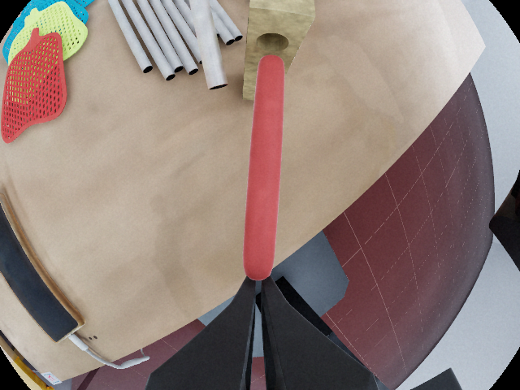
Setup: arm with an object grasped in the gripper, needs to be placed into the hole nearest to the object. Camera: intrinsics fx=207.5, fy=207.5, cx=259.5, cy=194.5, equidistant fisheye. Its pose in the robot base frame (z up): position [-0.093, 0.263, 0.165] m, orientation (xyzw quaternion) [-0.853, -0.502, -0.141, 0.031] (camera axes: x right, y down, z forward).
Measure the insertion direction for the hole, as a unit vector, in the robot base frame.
[-0.85, 0.52, 0.00]
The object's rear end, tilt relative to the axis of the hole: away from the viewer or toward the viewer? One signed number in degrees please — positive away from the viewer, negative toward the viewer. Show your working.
If it were straight, the object would be seen about 57° from end-on
It's seen about 54° from end-on
Its rear end leans 57 - 54 = 3° toward the viewer, so its leading end points away from the viewer
So: -3
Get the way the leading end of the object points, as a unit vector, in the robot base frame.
[-0.83, 0.55, -0.06]
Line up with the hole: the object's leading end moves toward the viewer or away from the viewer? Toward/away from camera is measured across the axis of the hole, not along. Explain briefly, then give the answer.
Leading end at (271, 61), hole at (272, 42)
Gap along the axis ≈ 7.7 mm
Pushed straight in, it lands at (272, 49)
Its miss has a component of 6.2 px away from the viewer
Scale that way ≈ 1.13 px/mm
Offset = 6.2 / 1.13 = 5.5 mm
So: Toward
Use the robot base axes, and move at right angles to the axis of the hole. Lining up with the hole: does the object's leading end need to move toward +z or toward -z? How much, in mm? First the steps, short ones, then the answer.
Move to the right ≈ -0.1 mm, along [0.50, 0.81, 0.30]
Move away from the viewer ≈ -5.5 mm, along [0.16, 0.26, -0.95]
z: -0.1 × 0.3 + -5.5 × -0.95 = 5.2 mm
So: +z, 5.2 mm
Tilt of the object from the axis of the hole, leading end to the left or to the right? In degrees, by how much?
Right, 1°
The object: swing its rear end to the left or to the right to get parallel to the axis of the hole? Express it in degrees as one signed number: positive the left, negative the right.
-1
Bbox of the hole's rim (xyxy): [255, 33, 288, 51]
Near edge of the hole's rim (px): (272, 33)
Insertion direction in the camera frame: [0.05, -1.00, -0.08]
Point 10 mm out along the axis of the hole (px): (271, 58)
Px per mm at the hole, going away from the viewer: 1.2
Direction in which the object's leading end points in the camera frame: [0.07, -1.00, -0.01]
